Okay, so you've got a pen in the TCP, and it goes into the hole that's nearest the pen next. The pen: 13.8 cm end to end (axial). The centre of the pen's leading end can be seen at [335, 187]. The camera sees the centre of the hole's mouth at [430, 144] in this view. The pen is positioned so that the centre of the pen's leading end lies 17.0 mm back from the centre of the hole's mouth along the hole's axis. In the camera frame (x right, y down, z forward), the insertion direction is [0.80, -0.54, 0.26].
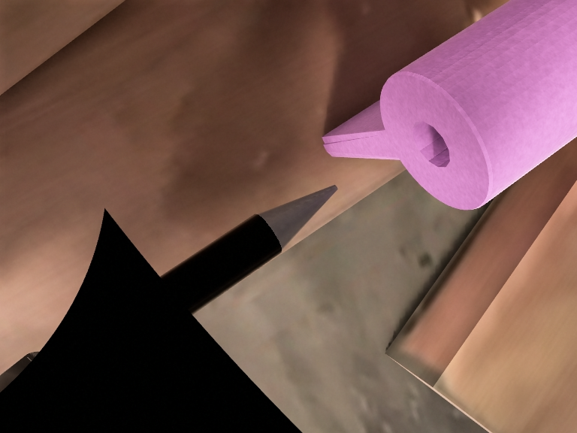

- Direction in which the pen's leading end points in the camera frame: [0.80, -0.54, 0.25]
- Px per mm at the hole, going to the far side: 2.9
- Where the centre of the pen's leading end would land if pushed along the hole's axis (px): [412, 135]
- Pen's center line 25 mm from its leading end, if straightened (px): [211, 270]

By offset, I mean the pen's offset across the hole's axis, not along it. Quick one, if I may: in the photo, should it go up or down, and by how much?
Down, 3.0 mm

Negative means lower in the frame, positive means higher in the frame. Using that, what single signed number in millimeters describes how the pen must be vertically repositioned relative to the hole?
-3.0 mm

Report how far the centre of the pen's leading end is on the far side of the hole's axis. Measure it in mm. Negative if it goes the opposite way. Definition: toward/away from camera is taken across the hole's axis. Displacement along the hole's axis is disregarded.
3.6

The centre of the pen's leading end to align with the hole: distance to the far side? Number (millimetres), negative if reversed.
-3.6
